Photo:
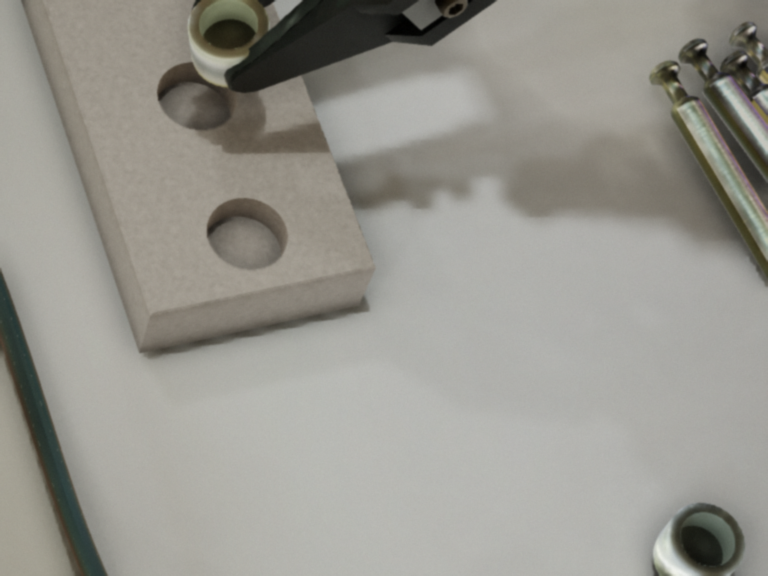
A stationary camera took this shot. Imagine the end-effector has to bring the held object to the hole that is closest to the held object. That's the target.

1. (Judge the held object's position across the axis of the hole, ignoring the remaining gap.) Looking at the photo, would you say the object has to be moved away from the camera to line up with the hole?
Yes

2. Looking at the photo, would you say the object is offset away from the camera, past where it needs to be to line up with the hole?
No

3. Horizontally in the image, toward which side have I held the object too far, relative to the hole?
The right.

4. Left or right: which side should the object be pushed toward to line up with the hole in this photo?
left

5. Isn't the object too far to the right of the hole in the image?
Yes

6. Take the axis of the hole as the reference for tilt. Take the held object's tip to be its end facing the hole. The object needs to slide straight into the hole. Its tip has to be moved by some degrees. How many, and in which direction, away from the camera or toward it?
4 degrees, toward the camera.

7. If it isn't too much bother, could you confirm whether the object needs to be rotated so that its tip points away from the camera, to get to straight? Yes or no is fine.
No

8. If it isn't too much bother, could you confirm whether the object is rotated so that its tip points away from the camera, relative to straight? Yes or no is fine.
Yes

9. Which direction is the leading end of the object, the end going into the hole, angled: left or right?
right

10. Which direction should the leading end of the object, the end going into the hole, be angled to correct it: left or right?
left

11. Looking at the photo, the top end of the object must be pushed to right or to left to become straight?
right
